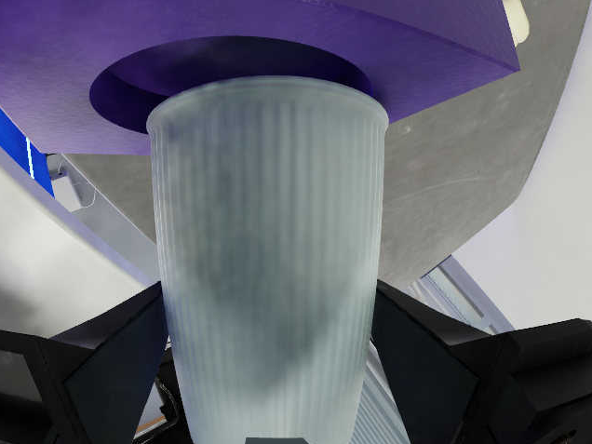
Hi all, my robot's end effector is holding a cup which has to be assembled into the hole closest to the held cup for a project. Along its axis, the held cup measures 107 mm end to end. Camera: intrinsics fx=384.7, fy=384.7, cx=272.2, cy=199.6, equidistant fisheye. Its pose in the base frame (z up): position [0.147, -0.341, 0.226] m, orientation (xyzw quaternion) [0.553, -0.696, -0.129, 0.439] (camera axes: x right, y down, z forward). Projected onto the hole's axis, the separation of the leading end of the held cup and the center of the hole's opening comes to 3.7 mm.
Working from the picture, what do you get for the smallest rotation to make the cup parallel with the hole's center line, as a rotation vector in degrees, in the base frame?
[1, -2, 2]
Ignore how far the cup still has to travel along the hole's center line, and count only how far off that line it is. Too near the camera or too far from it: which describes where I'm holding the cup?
Too far from it.
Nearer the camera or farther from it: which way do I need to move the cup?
Nearer the camera.
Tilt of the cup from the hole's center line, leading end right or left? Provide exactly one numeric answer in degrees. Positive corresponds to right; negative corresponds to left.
+1
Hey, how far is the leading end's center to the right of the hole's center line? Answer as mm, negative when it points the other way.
+12.0
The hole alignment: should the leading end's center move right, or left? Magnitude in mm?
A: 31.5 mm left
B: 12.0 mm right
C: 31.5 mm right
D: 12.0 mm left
D
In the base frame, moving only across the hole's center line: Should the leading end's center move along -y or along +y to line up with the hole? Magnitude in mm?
+y, 13.7 mm
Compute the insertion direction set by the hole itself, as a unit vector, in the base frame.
[0.58, -0.36, -0.73]
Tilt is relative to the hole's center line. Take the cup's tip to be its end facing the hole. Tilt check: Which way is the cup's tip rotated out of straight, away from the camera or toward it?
The tip is rotated 3° away from the camera.
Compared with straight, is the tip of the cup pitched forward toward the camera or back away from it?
The tip is pitched back away from the camera.
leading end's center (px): (266, 128)
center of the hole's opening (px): (229, 106)
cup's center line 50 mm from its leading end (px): (268, 274)
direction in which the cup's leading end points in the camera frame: [-0.02, -0.99, 0.15]
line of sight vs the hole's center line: 71°
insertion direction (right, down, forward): [-0.03, -1.00, 0.10]
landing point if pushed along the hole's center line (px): (265, 118)
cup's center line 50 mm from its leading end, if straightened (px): (269, 274)
